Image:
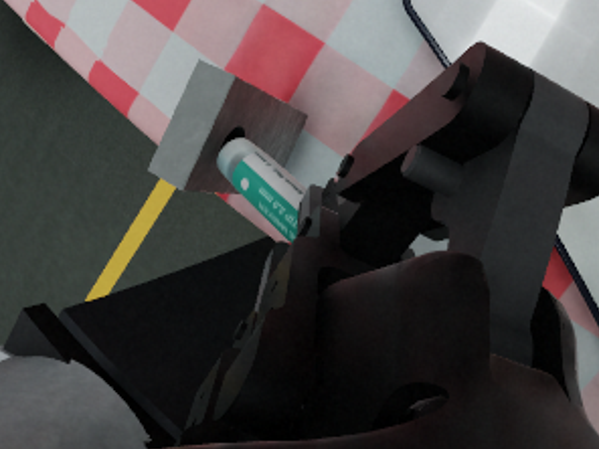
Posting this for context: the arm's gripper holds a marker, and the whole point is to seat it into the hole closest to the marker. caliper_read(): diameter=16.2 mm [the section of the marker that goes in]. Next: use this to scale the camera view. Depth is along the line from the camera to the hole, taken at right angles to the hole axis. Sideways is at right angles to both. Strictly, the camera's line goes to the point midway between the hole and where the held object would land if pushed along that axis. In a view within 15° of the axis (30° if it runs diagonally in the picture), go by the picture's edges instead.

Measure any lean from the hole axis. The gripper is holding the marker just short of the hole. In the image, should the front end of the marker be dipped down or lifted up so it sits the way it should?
down
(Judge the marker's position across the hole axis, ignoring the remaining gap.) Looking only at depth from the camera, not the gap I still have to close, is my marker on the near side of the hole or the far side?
It's on the near side.
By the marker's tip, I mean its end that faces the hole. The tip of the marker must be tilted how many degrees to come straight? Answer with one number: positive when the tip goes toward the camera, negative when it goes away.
+18.8°
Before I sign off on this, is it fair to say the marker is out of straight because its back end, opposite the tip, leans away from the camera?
No
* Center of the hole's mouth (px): [231, 146]
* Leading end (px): [233, 154]
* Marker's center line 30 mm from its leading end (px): [282, 200]
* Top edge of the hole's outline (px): [242, 126]
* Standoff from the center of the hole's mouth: 6 mm
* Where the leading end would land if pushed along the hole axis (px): [221, 148]
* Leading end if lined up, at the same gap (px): [243, 152]
